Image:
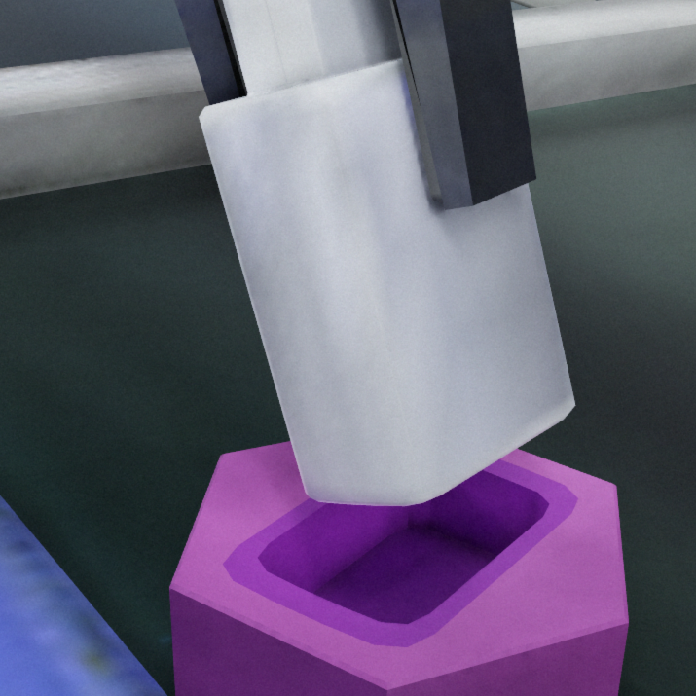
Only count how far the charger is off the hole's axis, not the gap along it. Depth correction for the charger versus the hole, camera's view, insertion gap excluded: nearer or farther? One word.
farther
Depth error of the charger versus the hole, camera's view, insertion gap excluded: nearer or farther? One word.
nearer
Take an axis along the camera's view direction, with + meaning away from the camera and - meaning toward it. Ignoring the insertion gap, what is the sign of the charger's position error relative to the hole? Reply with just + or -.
-
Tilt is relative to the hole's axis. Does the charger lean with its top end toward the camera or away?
away
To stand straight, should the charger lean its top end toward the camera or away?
toward
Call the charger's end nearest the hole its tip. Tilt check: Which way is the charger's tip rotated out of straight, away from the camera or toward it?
The tip is rotated 13° toward the camera.
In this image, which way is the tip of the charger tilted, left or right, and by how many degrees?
Right, 17 degrees
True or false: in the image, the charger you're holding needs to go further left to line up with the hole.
True
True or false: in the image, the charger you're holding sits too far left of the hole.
False
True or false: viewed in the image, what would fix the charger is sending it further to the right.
False
